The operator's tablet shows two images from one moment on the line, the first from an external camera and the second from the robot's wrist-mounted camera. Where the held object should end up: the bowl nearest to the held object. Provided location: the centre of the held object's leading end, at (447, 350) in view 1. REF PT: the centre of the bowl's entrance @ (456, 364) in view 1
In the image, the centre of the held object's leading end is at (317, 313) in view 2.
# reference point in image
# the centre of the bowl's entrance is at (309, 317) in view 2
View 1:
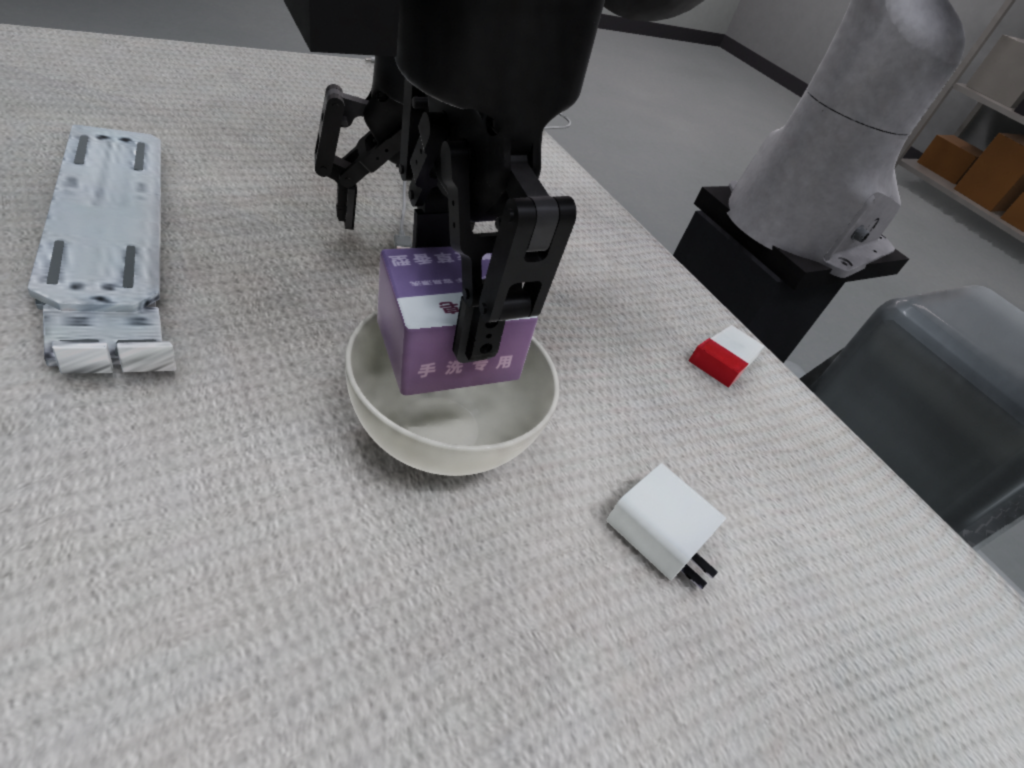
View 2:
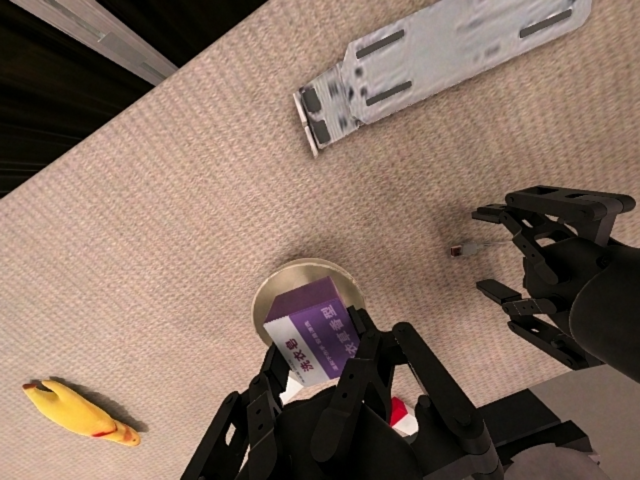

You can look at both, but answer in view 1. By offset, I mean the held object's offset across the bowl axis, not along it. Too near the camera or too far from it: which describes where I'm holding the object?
Too far from it.

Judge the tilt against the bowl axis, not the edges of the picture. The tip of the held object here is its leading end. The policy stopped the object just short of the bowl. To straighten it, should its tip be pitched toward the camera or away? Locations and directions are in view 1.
Its tip should be pitched toward the camera.

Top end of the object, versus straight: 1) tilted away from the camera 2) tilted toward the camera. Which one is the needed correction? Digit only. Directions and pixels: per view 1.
1

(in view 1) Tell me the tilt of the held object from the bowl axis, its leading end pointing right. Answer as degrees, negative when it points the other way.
0.1
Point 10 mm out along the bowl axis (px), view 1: (460, 351)
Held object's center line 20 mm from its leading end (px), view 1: (454, 324)
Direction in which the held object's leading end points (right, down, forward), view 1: [-0.25, 0.67, 0.70]
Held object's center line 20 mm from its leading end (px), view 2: (316, 327)
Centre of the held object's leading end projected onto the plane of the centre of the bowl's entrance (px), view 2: (317, 312)
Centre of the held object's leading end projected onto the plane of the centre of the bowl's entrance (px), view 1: (447, 352)

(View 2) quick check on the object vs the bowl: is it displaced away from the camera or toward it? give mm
toward the camera, 6.6 mm
